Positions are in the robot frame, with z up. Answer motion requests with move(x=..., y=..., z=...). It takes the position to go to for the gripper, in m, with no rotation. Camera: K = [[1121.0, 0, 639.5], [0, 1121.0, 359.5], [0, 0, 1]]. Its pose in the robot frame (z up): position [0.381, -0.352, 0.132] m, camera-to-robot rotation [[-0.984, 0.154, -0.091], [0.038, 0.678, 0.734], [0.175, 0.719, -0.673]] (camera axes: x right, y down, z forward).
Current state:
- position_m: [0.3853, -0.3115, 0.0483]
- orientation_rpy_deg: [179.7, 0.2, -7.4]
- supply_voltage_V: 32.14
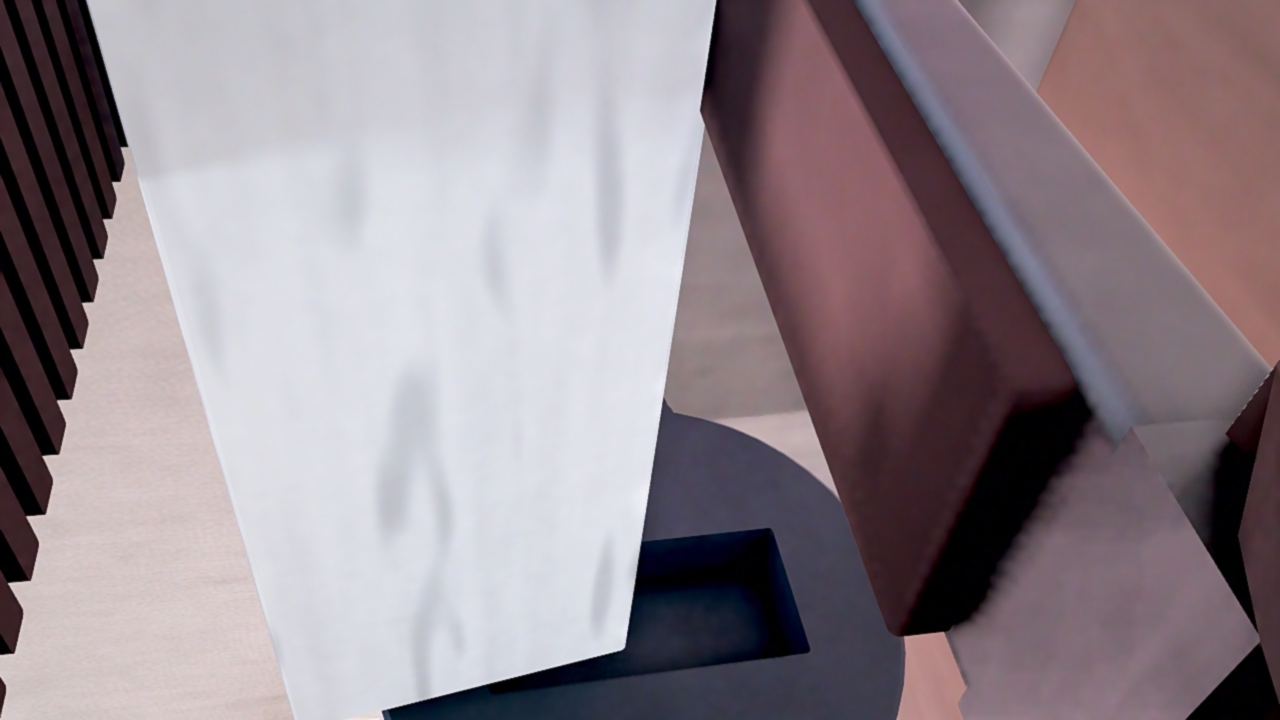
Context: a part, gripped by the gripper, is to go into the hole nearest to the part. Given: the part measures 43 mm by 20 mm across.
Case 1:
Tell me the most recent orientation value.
[179.7, 0.2, -7.4]

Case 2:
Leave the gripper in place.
move(x=0.3853, y=-0.3115, z=0.0483)

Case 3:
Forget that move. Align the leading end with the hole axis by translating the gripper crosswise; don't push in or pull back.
move(x=0.3595, y=-0.3084, z=0.0482)
